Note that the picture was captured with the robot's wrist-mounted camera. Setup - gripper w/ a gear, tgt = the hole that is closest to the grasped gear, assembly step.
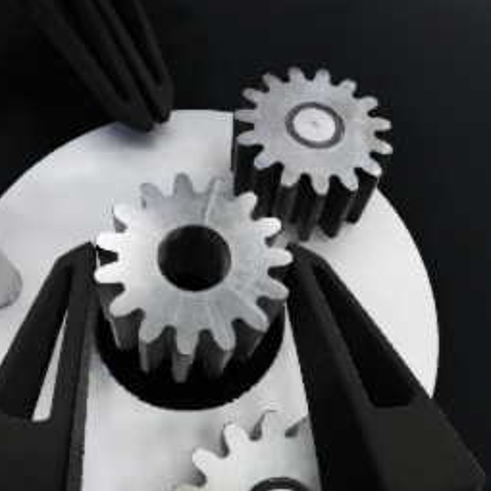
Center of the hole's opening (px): (187, 314)
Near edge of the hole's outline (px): (196, 411)
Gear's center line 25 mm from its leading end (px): (193, 259)
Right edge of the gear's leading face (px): (268, 294)
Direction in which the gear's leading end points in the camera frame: [0.02, 0.42, 0.91]
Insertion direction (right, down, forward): [0.10, 0.41, 0.90]
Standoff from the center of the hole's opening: 4 mm
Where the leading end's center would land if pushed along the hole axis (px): (187, 305)
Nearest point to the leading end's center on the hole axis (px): (187, 309)

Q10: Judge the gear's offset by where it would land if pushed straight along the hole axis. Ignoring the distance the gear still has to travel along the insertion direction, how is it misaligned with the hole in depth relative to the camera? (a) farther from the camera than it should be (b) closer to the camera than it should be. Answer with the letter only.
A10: a

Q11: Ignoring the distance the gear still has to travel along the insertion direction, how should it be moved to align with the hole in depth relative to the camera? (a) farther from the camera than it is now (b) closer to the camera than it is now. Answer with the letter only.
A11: b

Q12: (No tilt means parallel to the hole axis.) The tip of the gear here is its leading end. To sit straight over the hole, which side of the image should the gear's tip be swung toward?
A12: Right

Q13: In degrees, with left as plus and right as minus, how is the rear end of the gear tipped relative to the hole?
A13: -5°
